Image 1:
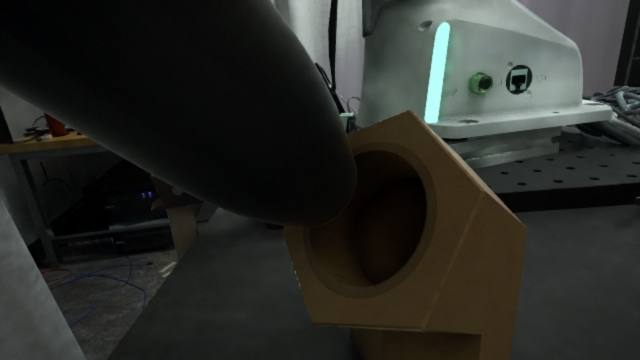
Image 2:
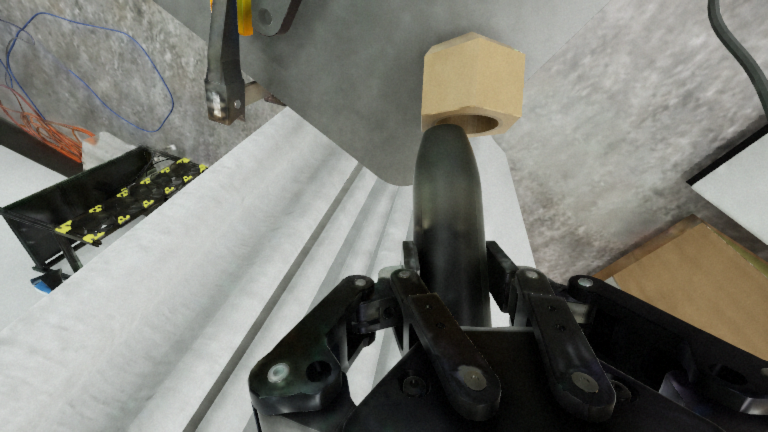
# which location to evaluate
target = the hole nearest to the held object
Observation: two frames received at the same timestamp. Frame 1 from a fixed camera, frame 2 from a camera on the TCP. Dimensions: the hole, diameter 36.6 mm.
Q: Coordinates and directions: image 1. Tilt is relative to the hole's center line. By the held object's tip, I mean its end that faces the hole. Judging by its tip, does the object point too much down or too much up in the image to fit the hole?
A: down
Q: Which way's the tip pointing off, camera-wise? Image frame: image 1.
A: Away from the camera.
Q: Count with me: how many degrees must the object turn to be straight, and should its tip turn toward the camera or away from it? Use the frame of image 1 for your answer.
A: 5 degrees, toward the camera.
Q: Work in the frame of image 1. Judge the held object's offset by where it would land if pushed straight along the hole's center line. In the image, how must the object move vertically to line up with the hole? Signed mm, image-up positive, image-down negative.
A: -1.7 mm
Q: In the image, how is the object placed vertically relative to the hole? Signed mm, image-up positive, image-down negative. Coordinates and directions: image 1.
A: +1.7 mm
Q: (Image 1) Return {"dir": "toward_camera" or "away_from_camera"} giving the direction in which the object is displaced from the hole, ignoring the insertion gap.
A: {"dir": "away_from_camera"}
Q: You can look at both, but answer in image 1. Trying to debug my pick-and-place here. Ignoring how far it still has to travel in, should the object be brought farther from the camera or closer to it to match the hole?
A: Closer
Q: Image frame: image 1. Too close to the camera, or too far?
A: Too far.
